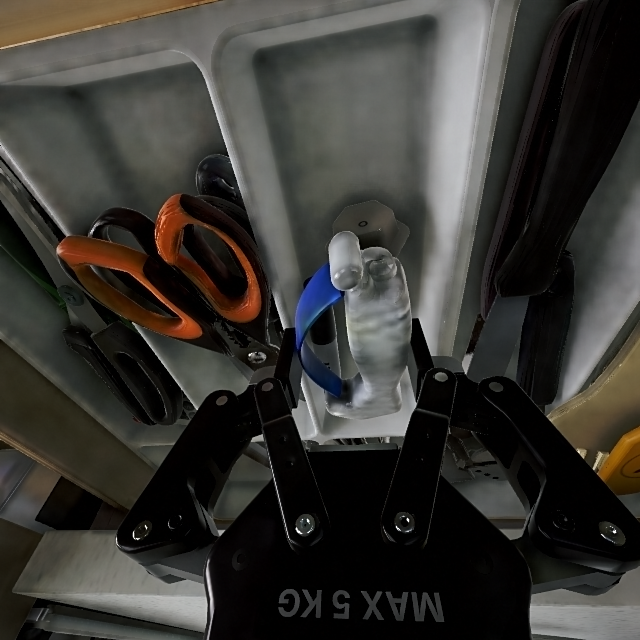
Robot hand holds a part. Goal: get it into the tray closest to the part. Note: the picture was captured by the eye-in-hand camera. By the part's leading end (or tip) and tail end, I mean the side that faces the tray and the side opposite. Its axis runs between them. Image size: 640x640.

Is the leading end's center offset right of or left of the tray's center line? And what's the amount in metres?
0.0083 m left
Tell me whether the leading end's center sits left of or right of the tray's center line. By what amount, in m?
0.0083 m left
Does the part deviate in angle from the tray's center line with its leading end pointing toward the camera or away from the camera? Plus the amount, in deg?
8° toward
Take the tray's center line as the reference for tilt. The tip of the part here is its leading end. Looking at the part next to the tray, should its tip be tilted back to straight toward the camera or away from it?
Its tip should be tilted back away from the camera.
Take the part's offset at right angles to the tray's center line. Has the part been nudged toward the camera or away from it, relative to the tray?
Toward it
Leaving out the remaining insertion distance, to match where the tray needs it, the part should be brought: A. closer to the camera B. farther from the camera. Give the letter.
B
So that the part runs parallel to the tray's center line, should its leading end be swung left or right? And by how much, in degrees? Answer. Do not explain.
1° left
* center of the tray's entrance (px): [364, 323]
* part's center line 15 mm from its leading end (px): [351, 357]
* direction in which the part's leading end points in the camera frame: [0.03, -0.78, 0.63]
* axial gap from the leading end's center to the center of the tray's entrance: 0.0125 m
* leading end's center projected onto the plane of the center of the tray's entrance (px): [350, 319]
